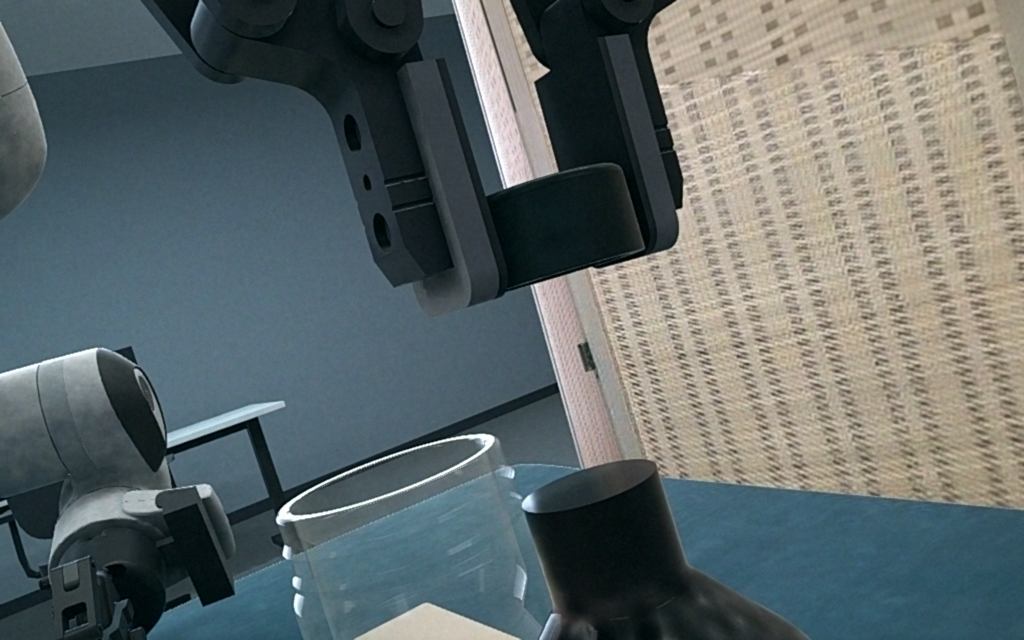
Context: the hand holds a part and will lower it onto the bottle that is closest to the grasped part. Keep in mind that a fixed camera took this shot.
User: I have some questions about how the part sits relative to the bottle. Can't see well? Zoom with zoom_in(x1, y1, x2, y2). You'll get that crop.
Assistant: zoom_in(340, 80, 900, 640)
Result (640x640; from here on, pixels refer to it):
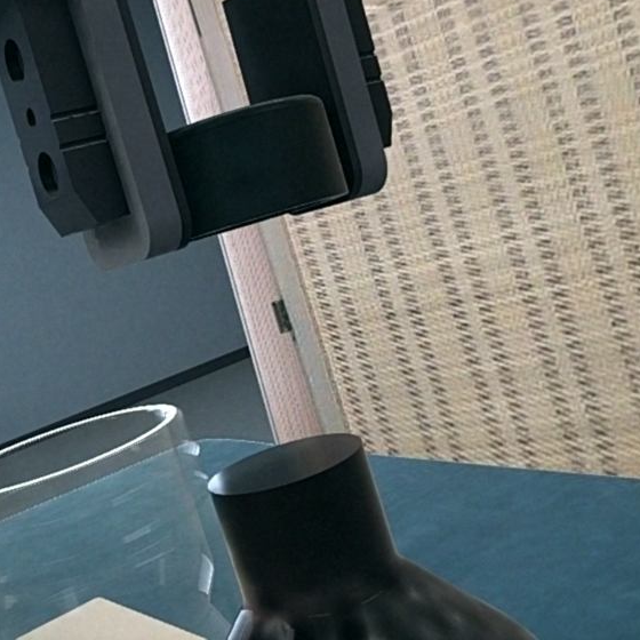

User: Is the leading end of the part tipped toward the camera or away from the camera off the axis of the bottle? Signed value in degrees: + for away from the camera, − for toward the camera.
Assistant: -2

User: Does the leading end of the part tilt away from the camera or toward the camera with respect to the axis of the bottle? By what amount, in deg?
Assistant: toward, 2 degrees

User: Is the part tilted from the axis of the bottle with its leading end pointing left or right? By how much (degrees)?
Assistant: left, 1 degree

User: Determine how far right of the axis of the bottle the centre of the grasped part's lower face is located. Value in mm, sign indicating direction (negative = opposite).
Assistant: +6.3

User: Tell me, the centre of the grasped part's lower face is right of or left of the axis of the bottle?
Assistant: right
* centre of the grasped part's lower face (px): (252, 222)
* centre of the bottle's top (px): (284, 462)
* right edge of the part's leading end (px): (348, 193)
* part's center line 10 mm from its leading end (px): (232, 157)
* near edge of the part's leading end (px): (253, 219)
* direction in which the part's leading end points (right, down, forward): [0.29, 0.96, 0.01]
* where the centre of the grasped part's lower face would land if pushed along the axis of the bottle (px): (323, 448)
